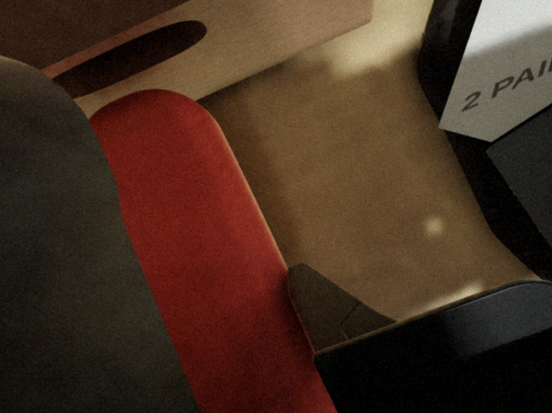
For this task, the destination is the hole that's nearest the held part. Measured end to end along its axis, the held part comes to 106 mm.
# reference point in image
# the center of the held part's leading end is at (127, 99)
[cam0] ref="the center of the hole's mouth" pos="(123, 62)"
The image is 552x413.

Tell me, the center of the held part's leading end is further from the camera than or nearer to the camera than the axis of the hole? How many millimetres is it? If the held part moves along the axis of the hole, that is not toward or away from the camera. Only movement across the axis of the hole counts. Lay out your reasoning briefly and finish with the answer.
Leading end at (127, 99), hole at (123, 62)
Gap along the axis ≈ 3.3 mm
Pushed straight in, it lands at (122, 86)
Its miss has a component of 21.2 px further from the camera
Scale that way ≈ 1.33 px/mm
Offset = 21.2 / 1.33 = 15.9 mm
Answer: Further, 15.9 mm
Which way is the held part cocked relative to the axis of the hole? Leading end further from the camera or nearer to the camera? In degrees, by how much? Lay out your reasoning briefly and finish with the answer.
If it were straight, the held part would be seen about 75° from end-on
It's seen about 73° from end-on
Its rear end leans 75 - 73 = 2° nearer to the camera, so its leading end points further from the camera
Answer: Further, 2°
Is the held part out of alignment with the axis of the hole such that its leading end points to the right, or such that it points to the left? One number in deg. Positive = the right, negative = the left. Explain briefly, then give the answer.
Leading end at (127, 99)
50 mm back along its center line: (205, 309)
If it were straight, that would be at (211, 306)
The difference has a component of 6.4 px to the left
At about 4.62 px/mm, that's 6.4 / 4.62 = 1.4 mm
Its rear end leans asin(1.4 / 50) = 2° that way, so its leading end points to the right
Answer: 2
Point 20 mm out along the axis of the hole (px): (159, 152)
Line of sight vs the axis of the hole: 73°
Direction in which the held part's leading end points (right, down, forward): [-0.36, -0.92, 0.15]
